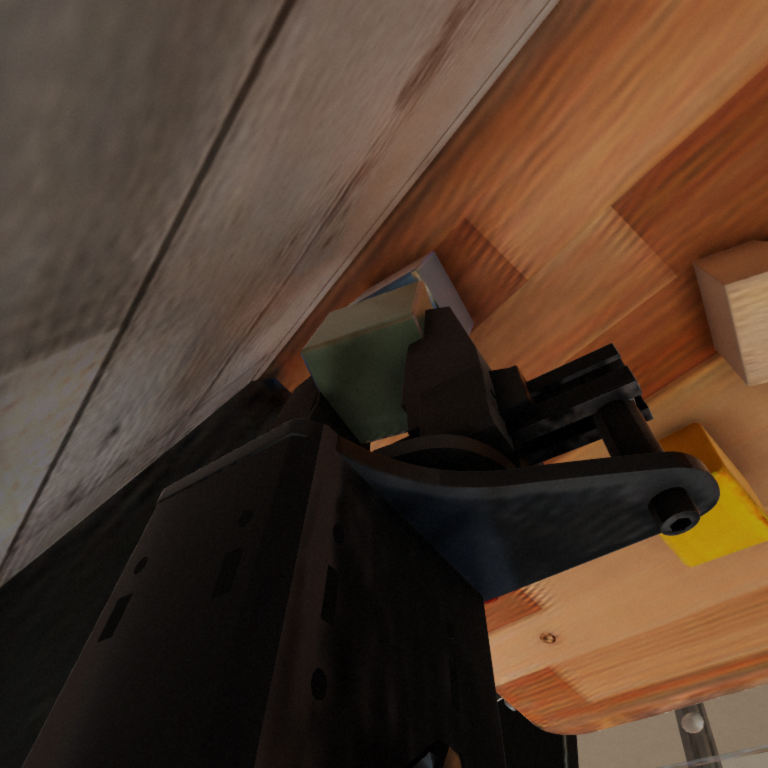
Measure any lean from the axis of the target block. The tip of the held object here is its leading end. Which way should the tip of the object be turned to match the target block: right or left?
Right
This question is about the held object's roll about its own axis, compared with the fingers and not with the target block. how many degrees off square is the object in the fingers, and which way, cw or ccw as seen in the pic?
11° cw
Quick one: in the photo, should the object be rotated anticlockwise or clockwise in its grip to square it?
It should be rotated anticlockwise in its grip.
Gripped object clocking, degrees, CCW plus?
-11°
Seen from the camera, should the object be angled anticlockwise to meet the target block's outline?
Yes
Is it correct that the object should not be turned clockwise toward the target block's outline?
Yes
